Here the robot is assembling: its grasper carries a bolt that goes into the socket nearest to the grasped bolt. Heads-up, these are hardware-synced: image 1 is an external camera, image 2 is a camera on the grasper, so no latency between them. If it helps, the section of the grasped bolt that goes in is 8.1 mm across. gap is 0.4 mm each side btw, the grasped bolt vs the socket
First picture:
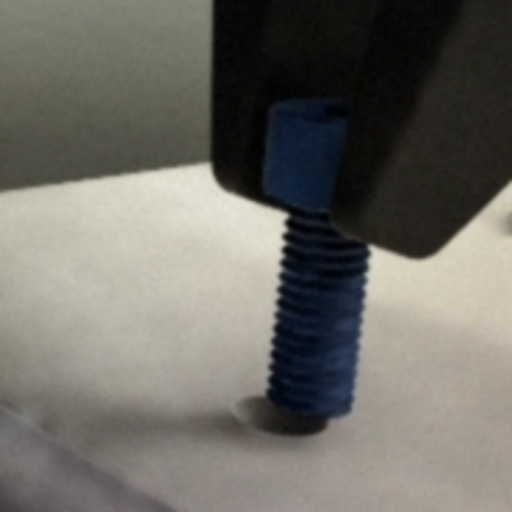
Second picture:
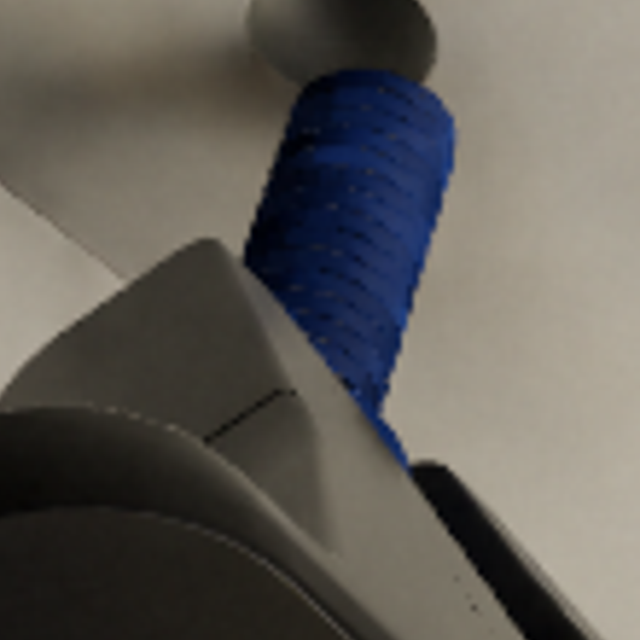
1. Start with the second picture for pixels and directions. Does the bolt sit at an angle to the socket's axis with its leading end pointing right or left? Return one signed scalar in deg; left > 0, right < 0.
-1
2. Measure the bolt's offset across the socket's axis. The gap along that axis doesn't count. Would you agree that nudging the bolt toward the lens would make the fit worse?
No
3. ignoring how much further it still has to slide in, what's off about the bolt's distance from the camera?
it's too far
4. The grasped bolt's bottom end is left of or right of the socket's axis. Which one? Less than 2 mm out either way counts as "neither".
Right
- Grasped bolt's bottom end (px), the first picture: [308, 402]
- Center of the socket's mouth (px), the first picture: [279, 414]
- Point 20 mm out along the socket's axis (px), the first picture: [304, 220]
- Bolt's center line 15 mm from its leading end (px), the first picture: [325, 252]
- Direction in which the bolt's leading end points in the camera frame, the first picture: [-0.05, 0.98, 0.19]
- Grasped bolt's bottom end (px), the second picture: [375, 128]
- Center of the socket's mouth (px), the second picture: [340, 33]
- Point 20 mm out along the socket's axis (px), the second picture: [245, 346]
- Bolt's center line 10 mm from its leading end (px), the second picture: [327, 280]
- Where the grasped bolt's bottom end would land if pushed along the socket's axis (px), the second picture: [387, 86]
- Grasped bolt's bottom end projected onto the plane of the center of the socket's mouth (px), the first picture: [305, 430]
